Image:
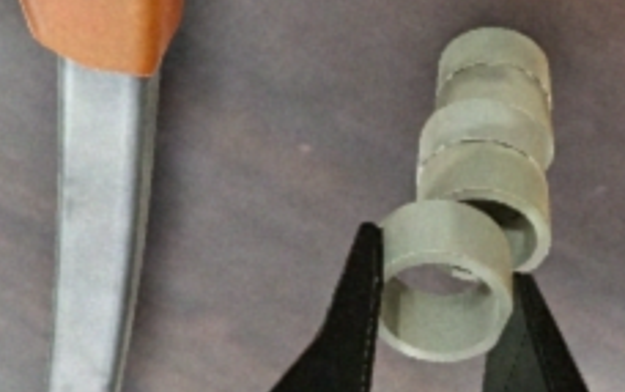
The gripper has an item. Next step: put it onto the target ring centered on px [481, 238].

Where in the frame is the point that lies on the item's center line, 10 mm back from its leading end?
[438, 307]
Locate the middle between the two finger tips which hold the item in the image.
[421, 327]
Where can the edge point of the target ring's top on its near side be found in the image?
[484, 188]
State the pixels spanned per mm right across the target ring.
6.5
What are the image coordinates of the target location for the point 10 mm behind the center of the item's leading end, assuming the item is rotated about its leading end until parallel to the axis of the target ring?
[436, 312]
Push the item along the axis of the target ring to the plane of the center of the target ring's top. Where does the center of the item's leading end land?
[441, 234]
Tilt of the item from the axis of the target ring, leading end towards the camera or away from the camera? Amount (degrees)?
away, 6°
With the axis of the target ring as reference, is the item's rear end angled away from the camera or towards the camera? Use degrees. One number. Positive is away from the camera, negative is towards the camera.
-6
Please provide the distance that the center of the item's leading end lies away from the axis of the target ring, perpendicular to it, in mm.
6.3 mm
